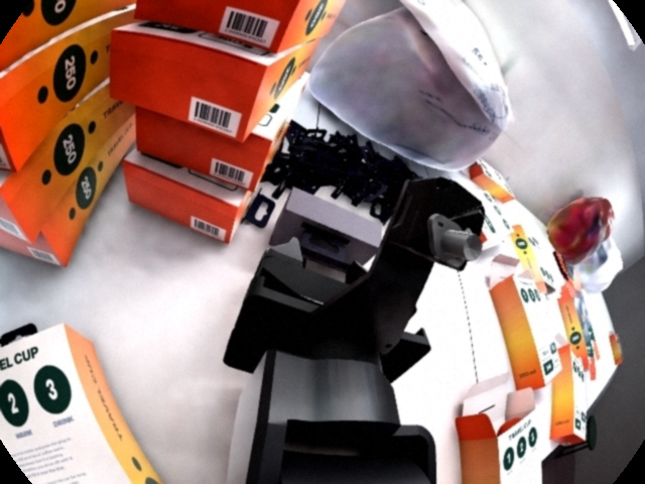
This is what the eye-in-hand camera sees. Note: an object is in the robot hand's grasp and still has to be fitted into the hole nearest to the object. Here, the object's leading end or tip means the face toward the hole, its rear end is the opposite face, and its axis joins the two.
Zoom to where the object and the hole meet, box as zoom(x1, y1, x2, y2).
zoom(280, 170, 390, 280)
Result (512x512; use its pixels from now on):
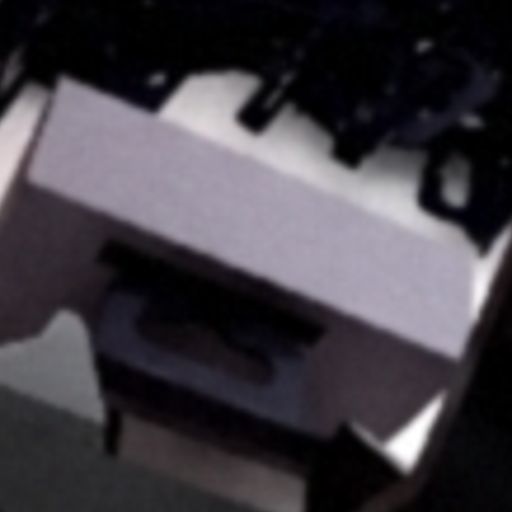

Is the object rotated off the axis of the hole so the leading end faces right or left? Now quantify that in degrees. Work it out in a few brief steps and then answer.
Leading end at [211, 306]
20 mm back along its center line: [197, 388]
If it were straight, that would be at [197, 389]
The difference has a component of 0.3 px left
At about 5.55 px/mm, that's 0.3 / 5.55 = 0.1 mm
Its rear end leans asin(0.1 / 20) = 0° that way
=> 0°

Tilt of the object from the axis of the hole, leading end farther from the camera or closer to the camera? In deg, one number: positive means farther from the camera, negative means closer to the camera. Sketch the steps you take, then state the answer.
If it were straight, the object would be seen about 49° from end-on
It's seen about 49° from end-on
Its rear end leans 49 - 49 = 0°
=> 0

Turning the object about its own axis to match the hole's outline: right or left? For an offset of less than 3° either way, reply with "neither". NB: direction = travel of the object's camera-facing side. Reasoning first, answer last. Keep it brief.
Across its leading end, its midline runs from [120, 269] to [298, 342]
Matched to the hole, that would run from [120, 269] to [297, 342]
So it's rolled about 0°
=> neither

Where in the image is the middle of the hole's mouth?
[213, 294]

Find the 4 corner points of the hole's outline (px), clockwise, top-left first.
[108, 238], [328, 328], [311, 348], [94, 260]

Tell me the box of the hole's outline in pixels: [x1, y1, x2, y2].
[94, 238, 328, 348]

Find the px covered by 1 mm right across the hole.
5.3

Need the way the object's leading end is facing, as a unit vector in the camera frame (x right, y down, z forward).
[0.13, -0.75, 0.64]

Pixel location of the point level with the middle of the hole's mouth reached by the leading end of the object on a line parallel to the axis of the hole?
[211, 302]
